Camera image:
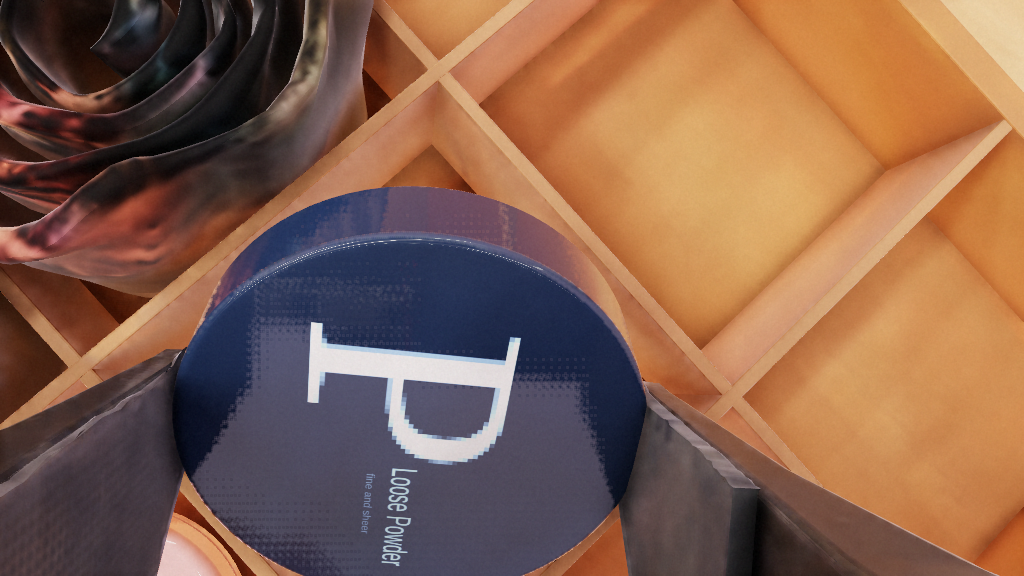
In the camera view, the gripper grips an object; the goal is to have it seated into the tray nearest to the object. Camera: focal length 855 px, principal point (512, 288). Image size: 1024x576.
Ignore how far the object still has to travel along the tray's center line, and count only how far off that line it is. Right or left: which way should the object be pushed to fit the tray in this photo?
It should be pushed to the right.
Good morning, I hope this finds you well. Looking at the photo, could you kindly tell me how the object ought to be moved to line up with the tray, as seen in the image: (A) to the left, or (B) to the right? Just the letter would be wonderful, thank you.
B
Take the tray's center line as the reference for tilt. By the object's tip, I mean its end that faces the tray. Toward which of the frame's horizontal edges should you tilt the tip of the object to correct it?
Toward the bottom edge
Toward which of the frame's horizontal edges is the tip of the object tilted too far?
Toward the top edge
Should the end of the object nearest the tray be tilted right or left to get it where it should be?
left
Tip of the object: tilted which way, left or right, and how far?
2° to the right
